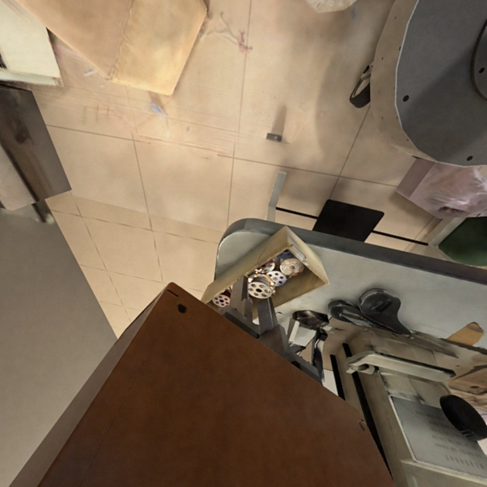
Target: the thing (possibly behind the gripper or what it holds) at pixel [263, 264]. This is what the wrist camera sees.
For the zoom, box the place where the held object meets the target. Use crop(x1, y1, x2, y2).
crop(200, 220, 300, 320)
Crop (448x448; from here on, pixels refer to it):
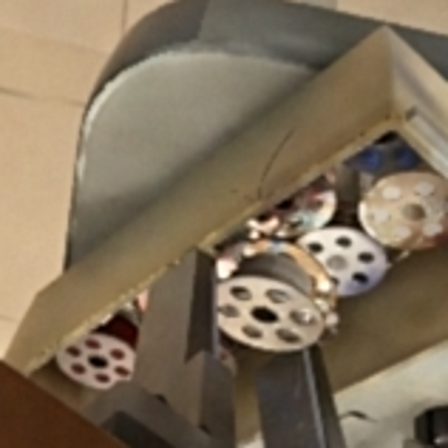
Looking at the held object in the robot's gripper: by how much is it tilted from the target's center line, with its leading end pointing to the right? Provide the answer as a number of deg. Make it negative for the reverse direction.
+6
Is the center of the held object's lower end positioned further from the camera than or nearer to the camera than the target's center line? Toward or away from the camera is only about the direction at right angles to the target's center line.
nearer
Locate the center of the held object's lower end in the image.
[273, 274]
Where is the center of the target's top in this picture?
[283, 199]
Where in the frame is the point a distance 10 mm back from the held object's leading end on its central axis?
[264, 311]
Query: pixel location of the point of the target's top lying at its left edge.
[232, 193]
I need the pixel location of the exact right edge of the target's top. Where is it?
[335, 206]
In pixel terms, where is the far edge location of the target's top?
[279, 236]
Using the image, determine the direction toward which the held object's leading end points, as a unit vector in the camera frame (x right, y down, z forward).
[0.27, -0.64, 0.72]
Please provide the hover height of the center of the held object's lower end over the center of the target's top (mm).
27.8
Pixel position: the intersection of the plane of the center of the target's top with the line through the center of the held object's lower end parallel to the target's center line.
[282, 193]
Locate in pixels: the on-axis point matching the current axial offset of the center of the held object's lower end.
[275, 281]
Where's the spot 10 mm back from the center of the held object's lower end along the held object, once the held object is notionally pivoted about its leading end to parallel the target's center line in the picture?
[270, 309]
